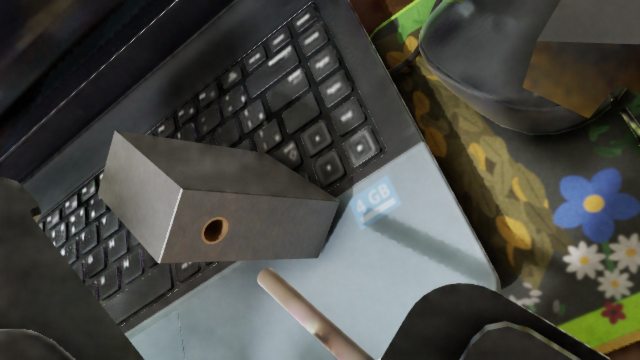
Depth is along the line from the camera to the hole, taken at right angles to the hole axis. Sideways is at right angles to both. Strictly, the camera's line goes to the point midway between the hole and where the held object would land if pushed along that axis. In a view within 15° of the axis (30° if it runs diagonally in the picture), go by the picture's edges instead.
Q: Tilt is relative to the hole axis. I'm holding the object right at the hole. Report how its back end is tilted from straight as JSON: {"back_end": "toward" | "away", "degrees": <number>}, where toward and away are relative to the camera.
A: {"back_end": "toward", "degrees": 5}
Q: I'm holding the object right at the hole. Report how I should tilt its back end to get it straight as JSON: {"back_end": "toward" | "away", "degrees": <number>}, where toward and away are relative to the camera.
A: {"back_end": "away", "degrees": 5}
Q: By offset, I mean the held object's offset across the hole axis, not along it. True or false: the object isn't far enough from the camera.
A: False
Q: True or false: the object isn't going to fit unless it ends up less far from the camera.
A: True
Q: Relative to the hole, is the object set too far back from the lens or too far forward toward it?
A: Too far back from the lens, 8.7 mm.
